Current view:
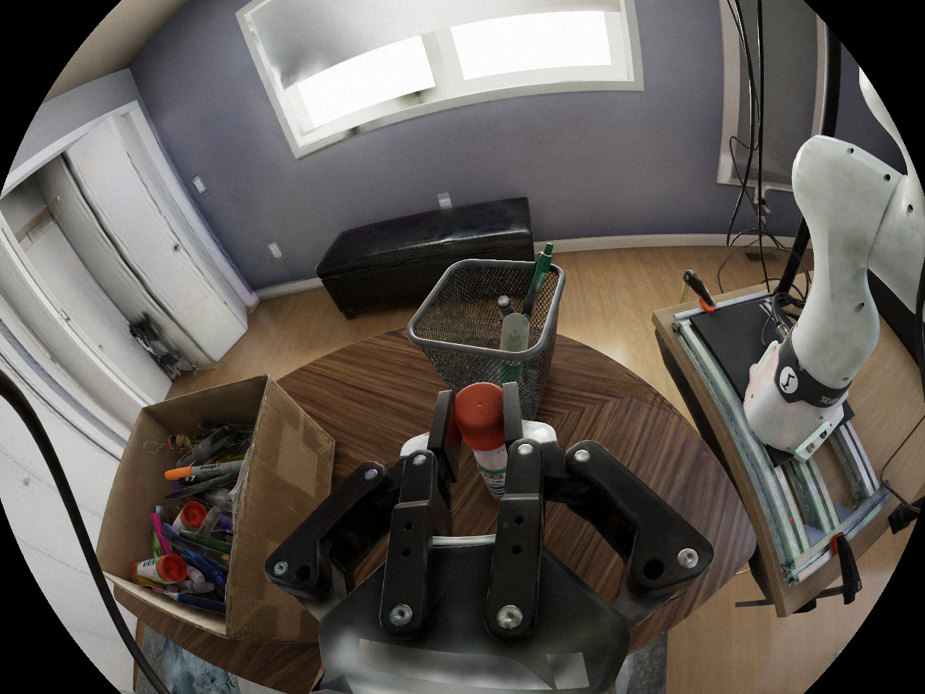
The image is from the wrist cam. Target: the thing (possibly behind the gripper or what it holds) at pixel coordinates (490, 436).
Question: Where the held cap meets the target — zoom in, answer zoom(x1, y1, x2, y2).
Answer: zoom(430, 400, 540, 510)
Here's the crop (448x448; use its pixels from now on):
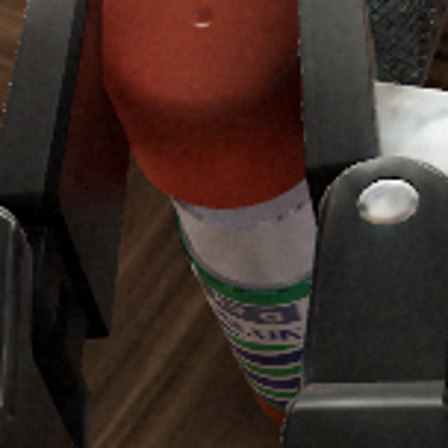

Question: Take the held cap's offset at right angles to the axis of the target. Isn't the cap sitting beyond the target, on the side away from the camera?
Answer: No

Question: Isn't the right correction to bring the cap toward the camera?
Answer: No

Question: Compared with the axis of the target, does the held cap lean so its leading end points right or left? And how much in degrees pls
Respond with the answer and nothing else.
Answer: 0°

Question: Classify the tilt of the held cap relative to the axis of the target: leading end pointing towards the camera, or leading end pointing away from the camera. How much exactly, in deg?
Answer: towards, 1°
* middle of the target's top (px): [246, 150]
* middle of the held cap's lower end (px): [232, 113]
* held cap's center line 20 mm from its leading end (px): [204, 24]
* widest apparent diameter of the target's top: 177 px
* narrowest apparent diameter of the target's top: 152 px
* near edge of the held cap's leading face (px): [262, 204]
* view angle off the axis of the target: 29°
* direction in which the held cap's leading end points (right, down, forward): [0.21, 0.68, 0.70]
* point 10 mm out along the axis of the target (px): [234, 114]
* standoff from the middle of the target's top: 15.3 mm
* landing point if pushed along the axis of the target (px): [251, 168]
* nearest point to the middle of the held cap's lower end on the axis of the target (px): [228, 94]
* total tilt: 1°
